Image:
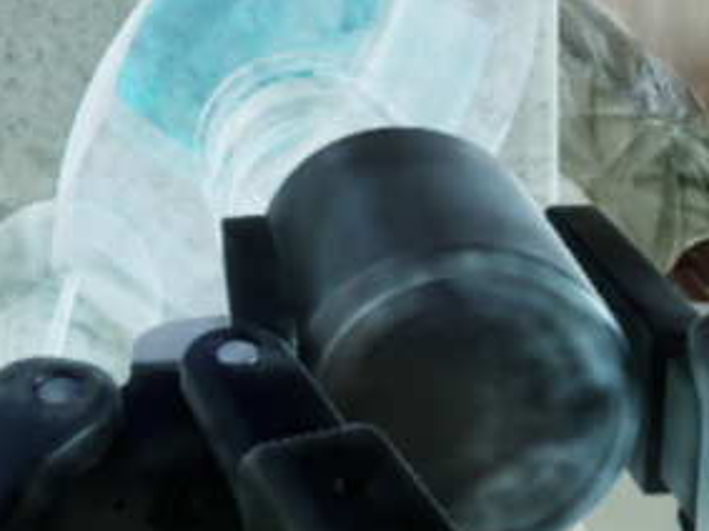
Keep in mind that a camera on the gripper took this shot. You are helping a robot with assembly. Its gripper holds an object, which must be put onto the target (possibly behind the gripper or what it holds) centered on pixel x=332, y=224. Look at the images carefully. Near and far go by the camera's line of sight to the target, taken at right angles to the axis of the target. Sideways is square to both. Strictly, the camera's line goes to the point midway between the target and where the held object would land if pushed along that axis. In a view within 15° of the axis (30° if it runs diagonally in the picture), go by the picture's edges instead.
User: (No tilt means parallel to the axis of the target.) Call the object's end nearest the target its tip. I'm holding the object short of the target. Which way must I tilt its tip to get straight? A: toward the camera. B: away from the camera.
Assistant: B
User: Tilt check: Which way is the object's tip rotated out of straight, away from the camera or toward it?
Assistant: The tip is rotated 5° toward the camera.
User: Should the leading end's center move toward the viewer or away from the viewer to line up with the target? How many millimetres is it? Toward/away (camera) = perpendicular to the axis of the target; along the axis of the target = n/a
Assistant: Toward, 6.3 mm
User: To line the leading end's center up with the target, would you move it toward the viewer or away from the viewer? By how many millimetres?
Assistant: Toward, 6.3 mm
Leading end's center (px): [398, 255]
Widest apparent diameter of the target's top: 222 px
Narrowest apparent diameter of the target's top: 212 px
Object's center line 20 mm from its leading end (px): [426, 320]
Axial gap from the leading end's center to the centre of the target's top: 6.4 mm
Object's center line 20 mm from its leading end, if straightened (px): [425, 306]
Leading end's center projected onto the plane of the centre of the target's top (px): [390, 242]
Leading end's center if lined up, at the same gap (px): [338, 238]
